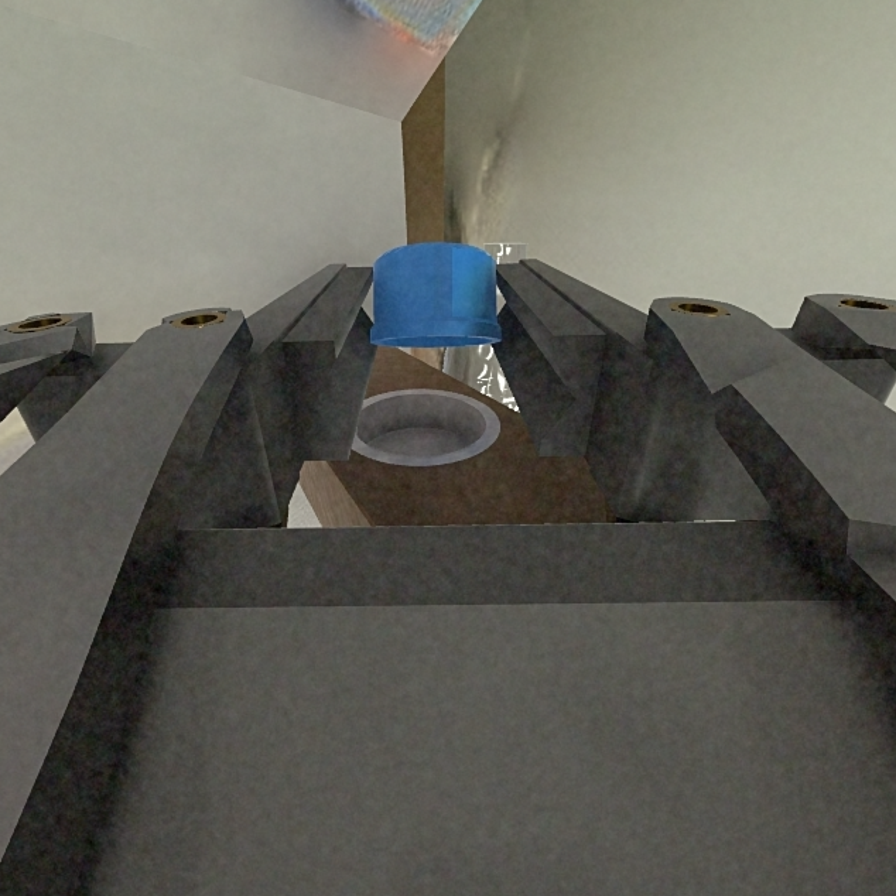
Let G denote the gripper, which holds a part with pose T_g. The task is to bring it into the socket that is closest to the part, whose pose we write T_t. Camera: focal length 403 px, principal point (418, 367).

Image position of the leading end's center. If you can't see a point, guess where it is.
(435, 342)
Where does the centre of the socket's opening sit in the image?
(419, 420)
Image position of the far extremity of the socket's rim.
(420, 393)
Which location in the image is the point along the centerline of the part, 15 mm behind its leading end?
(434, 283)
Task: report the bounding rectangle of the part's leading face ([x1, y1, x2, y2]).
[370, 335, 501, 347]
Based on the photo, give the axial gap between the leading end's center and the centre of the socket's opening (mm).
24.3 mm
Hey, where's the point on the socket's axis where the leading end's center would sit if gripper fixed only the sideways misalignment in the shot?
(418, 338)
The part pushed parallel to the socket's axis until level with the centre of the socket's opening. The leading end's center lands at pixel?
(434, 427)
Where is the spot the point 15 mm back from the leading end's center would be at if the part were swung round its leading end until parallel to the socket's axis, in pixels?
(435, 282)
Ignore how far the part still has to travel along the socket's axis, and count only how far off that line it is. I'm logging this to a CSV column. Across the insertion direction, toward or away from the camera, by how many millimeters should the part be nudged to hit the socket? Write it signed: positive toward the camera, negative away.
-4.1
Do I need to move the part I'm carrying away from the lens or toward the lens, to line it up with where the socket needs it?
I need to move it away from the lens.
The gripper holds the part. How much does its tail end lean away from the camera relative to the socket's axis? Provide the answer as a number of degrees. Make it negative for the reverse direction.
+22
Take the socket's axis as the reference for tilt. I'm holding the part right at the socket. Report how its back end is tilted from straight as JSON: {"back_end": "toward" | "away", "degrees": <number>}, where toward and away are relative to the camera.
{"back_end": "away", "degrees": 22}
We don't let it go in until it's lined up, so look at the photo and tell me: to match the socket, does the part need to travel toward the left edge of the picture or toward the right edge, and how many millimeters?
Toward the left edge, 4.2 mm
